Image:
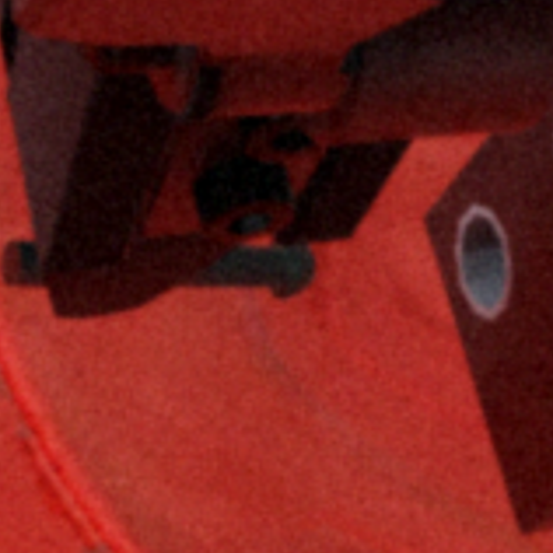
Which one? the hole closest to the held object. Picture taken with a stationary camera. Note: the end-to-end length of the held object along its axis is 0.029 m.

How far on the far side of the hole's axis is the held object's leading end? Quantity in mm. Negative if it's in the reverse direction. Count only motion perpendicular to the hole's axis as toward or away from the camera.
0.4
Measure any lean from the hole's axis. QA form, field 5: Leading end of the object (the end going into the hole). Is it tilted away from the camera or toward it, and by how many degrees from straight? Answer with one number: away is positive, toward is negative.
13°
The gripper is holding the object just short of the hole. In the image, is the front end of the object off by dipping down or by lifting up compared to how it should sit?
down
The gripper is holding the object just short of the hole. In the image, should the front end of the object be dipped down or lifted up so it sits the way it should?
up
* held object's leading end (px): (303, 267)
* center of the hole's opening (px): (482, 261)
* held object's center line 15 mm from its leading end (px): (161, 265)
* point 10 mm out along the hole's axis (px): (393, 272)
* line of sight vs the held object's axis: 56°
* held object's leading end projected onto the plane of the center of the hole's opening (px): (478, 246)
